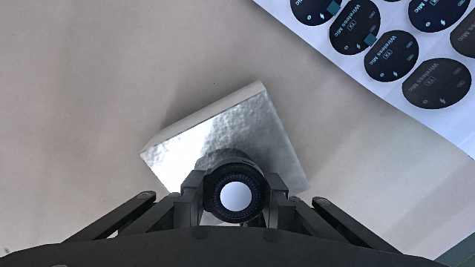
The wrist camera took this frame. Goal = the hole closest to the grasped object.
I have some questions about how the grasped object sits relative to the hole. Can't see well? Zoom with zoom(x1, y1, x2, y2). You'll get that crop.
zoom(160, 117, 310, 267)
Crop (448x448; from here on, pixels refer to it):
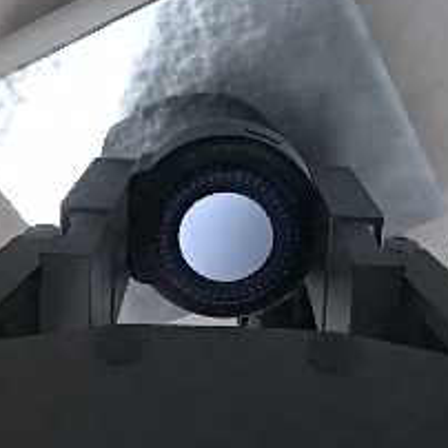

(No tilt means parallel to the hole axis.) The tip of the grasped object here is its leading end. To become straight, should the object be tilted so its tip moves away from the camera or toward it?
It should be tilted so its tip moves toward the camera.

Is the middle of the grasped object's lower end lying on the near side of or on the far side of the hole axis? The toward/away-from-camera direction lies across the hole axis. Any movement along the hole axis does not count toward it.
Far side

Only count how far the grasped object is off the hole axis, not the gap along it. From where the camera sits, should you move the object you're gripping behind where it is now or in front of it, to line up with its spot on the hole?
In front

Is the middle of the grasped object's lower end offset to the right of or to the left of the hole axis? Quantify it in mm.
Right, 5 mm
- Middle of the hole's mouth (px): (195, 172)
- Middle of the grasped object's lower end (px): (220, 203)
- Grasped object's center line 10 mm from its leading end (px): (219, 230)
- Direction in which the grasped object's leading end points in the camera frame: [-0.01, -0.15, 0.99]
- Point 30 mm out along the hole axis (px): (182, 310)
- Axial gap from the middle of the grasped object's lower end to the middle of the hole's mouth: 6 mm
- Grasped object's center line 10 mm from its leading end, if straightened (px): (218, 245)
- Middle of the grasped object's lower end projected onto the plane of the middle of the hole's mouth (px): (220, 180)
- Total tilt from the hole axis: 15°
